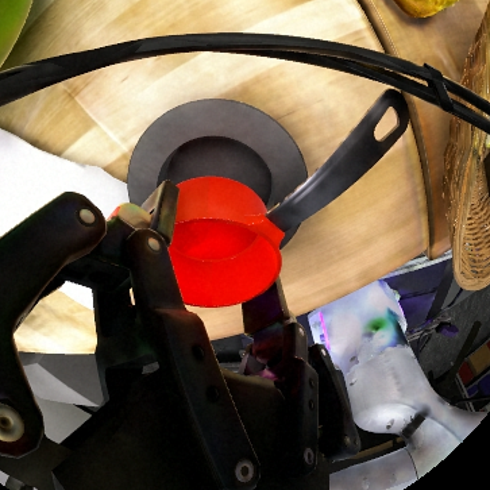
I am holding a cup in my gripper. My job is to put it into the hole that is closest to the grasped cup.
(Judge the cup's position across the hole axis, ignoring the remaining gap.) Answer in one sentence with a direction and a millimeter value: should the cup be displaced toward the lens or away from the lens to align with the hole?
It should be displaced 12.3 mm toward the lens.

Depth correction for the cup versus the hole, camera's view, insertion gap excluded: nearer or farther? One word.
nearer

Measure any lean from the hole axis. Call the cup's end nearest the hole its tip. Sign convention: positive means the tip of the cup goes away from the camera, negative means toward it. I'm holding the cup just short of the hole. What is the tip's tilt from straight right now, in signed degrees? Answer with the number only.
-10.8

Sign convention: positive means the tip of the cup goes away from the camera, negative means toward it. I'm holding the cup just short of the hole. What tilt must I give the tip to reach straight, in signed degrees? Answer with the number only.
10.8

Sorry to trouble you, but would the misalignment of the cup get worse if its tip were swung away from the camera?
No

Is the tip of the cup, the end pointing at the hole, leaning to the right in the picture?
No

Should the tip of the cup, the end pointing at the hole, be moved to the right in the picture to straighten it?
Yes
